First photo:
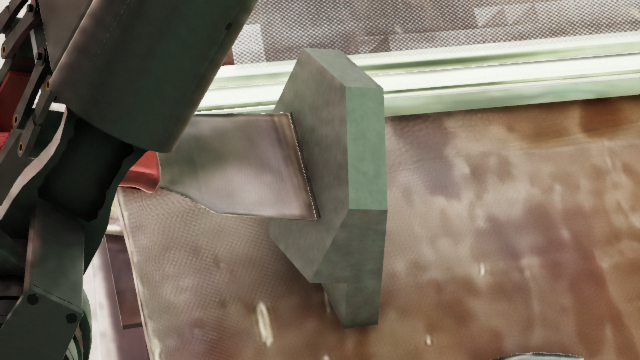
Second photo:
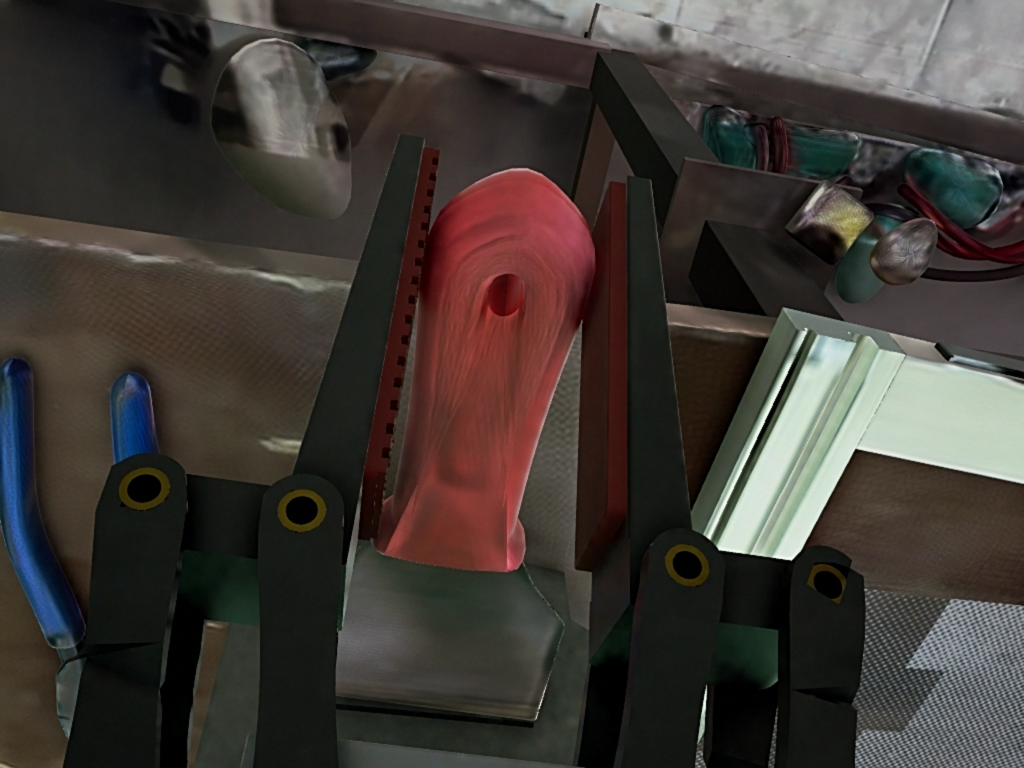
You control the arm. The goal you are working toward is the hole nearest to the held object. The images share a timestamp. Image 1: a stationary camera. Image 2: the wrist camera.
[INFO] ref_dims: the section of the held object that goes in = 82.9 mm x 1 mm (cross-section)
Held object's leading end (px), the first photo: [302, 166]
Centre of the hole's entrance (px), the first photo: [305, 164]
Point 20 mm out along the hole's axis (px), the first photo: [275, 163]
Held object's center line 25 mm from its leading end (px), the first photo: [264, 165]
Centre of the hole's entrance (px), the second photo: [407, 713]
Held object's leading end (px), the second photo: [411, 704]
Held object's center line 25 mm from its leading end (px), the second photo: [418, 669]
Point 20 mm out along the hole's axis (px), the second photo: [413, 687]
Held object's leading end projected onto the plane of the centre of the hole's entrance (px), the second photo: [411, 705]
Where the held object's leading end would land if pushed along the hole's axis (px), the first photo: [303, 166]

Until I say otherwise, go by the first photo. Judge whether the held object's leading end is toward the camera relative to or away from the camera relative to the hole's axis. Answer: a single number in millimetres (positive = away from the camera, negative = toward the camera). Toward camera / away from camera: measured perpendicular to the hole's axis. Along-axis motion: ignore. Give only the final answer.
2.7

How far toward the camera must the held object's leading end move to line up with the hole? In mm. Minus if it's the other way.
2.7

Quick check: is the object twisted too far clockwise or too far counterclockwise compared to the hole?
clockwise

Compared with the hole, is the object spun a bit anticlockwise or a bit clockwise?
clockwise

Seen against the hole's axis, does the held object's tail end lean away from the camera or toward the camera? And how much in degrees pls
0.4° away

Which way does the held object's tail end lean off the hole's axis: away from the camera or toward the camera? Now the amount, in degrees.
0.4° away

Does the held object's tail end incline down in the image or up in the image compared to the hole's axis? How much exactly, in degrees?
0.7° down
